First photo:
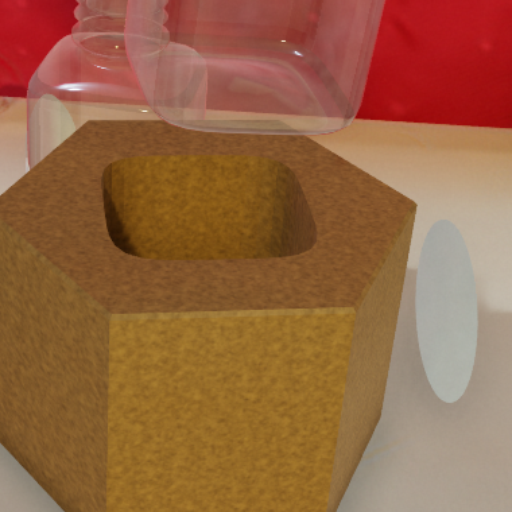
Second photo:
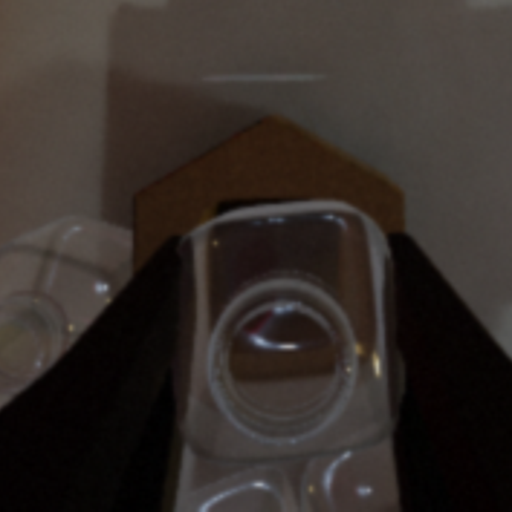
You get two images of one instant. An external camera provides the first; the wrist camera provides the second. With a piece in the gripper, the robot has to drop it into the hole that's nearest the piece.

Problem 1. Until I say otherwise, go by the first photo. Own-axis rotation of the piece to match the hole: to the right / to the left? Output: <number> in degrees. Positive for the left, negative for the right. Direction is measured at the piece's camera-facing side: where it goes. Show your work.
Across its leading end, its midline runs from (134, 87) to (332, 95)
Matched to the hole, that would run from (133, 83) to (334, 99)
So it's rolled about 5° to the right
=> 5
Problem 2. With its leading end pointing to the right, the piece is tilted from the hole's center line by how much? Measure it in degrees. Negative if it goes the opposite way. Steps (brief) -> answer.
Leading end at (235, 91)
10 mm back along its center line: (247, 22)
If it were straight, that would be at (241, 21)
The difference has a component of 6.6 px to the right
At about 7.68 px/mm, that's 6.6 / 7.68 = 0.9 mm
Its back end leans asin(0.9 / 10) = 5° that way, so its leading end points to the left
=> -5
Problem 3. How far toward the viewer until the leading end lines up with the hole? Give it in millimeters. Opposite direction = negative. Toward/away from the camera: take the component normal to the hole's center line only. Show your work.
The first photo: leading end at (235, 91), hole at (207, 203)
The second photo: leading end at (290, 287), hole at (269, 274)
Let g be the gap along the axis, d the offset away from the first photo's camera, and s the offset to the right in the first photo
s ≈ 2.9 mm
In the first photo it looks 15.3 mm out along the axis: 0.87 g + 0.5 d = 15.3
In the second photo it looks 4.3 mm across the axis (right is positive): -0.99 d - 0.1 s = 4.3
Solving: g = 20.3 mm, d = -4.6 mm
=> -4.6
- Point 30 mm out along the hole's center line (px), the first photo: (219, 8)
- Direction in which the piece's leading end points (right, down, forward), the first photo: [-0.17, 0.82, 0.55]
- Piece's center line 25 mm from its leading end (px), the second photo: (288, 311)
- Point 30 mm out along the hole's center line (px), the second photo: (258, 314)
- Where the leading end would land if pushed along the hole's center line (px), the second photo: (293, 263)
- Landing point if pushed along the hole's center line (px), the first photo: (225, 221)
